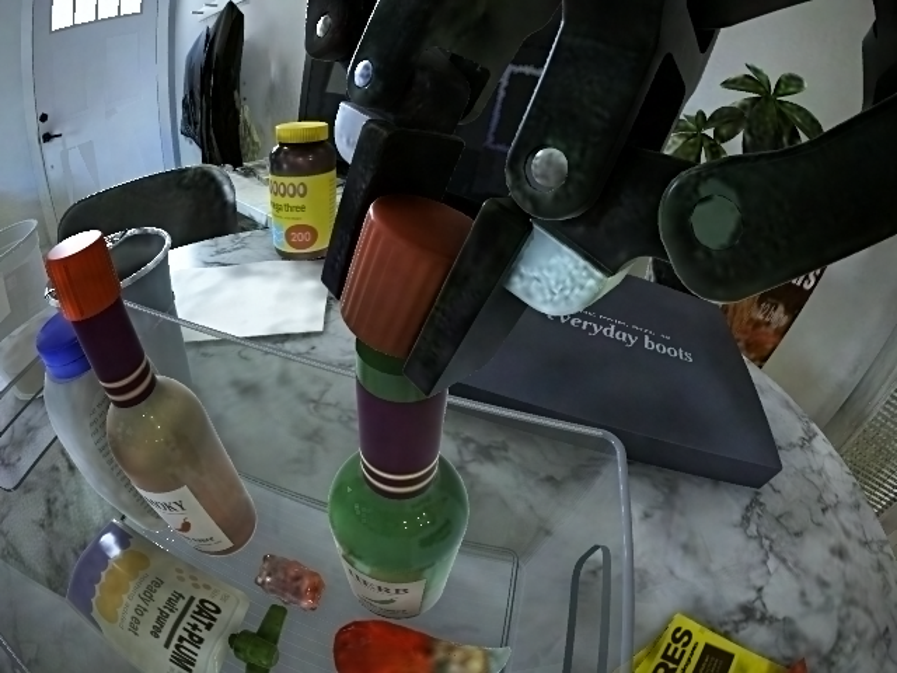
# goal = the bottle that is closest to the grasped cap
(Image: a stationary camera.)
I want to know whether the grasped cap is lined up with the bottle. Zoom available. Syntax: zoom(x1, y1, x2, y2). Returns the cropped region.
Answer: zoom(280, 150, 550, 420)
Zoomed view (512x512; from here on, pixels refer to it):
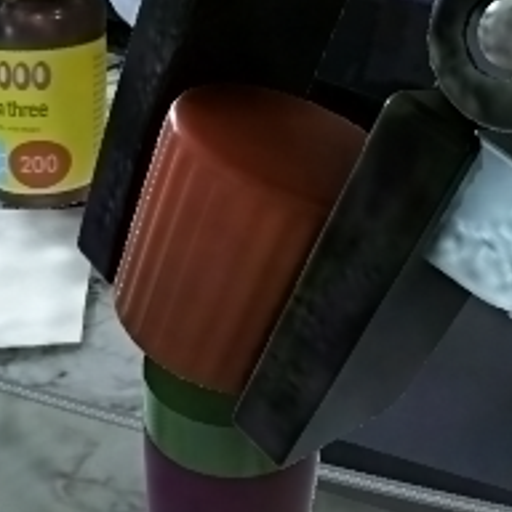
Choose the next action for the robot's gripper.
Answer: Tilt the grasped cap's upper end 16 deg left and 3 deg to the far side, pivoting on its lower end. Move the grasped cap 0.2 cm right. Then push it straight on.
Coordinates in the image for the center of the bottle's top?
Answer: (234, 363)
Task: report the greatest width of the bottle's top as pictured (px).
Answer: 185
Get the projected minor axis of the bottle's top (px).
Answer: 117
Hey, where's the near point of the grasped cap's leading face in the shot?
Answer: (216, 393)
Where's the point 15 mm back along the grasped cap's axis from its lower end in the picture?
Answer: (272, 199)
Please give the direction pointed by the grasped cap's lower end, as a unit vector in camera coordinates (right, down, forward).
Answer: [-0.38, 0.71, 0.59]
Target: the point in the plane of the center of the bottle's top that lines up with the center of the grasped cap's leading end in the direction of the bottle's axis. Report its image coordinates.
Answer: (220, 361)
